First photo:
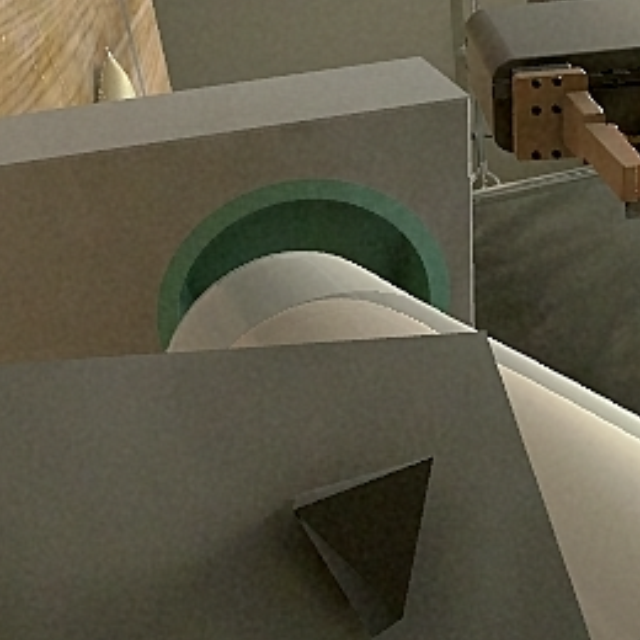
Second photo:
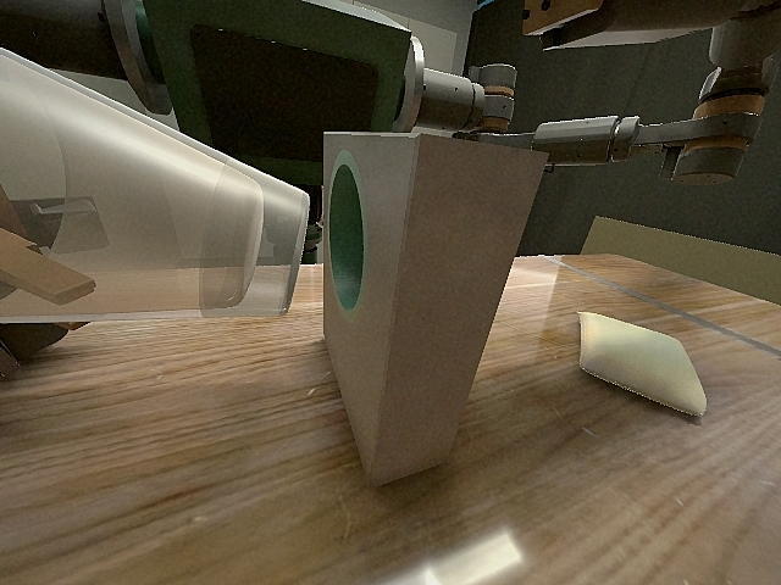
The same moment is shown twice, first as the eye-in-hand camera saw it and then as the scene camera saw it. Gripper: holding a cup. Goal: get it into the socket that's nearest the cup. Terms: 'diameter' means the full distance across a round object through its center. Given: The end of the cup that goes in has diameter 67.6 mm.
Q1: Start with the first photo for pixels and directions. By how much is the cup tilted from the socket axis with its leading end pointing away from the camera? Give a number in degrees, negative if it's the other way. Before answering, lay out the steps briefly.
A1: Leading end at [283, 364]
10 mm back along its center line: [298, 389]
If it were straight, that would be at [288, 394]
The difference has a component of 2.9 px nearer to the camera
At about 3.52 px/mm, that's 2.9 / 3.52 = 0.8 mm
Its rear end leans asin(0.8 / 10) = 5° that way, so its leading end points further from the camera
Final answer: 5

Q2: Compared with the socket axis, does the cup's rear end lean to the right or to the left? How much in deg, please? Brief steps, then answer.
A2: Leading end at [283, 364]
10 mm back along its center line: [298, 389]
If it were straight, that would be at [288, 394]
The difference has a component of 10.2 px to the right
At about 4.44 px/mm, that's 10.2 / 4.44 = 2.3 mm
Its rear end leans asin(2.3 / 10) = 13° that way, so its leading end points to the left
Final answer: Right, 13 deg

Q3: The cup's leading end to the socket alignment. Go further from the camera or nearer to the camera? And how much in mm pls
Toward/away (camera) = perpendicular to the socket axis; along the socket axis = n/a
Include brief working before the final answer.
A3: The first photo: leading end at [283, 364], socket at [305, 313]
The second photo: leading end at [297, 255], socket at [342, 241]
Let g be the gap along the axis, d the offset away from the first photo's camera, and s the offset to the right in the first photo
s ≈ -8.0 mm
In the first photo it looks 10.3 mm out along the axis: 0.6 g + 0.8 d + 0.03 s = 10.3
In the second photo it looks 22.0 mm out along the axis: 0.97 g - 0.22 d - 0.06 s = 22.0
Solving: g = 21.5 mm, d = -3.0 mm
Final answer: Further, 3.0 mm

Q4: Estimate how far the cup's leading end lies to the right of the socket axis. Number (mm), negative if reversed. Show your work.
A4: Leading end at [283, 364], socket at [305, 313]
Gap along the axis ≈ 21.5 mm
Pushed straight in, it lands at [275, 310]
Its miss has a component of 29.5 px to the left
Scale that way ≈ 3.68 px/mm
Offset = 29.5 / 3.68 = 8.0 mm
Final answer: -8.0
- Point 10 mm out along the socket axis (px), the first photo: [311, 337]
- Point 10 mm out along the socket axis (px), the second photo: [322, 241]
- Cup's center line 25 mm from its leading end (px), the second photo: [239, 243]
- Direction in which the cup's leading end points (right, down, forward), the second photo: [0.91, 0.17, 0.39]
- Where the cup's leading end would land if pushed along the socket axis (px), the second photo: [340, 254]

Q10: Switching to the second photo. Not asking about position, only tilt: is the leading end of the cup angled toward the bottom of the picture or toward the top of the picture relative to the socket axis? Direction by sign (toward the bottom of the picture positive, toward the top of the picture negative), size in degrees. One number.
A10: 14

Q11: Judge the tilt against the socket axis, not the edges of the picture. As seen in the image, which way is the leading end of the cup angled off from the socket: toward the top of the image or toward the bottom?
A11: bottom

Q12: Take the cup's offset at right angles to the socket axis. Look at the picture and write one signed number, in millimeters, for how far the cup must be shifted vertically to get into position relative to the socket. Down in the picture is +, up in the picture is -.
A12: -6.8 mm

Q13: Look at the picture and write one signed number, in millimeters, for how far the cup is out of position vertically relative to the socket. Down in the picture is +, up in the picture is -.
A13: +6.8 mm
